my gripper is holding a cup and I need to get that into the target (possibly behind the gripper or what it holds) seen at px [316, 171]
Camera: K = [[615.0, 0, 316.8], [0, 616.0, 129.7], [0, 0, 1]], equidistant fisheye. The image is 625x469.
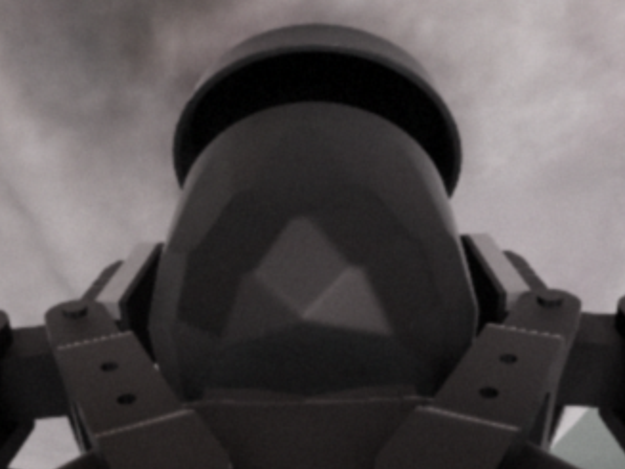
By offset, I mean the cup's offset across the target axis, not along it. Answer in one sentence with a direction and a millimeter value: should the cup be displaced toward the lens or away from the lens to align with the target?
It should be displaced 9 mm toward the lens.
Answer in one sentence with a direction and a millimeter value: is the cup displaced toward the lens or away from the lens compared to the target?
It is displaced 9 mm away from the lens.
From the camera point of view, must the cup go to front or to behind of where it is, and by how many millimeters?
To front, 9 mm
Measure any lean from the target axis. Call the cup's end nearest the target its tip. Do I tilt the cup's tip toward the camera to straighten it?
Yes.
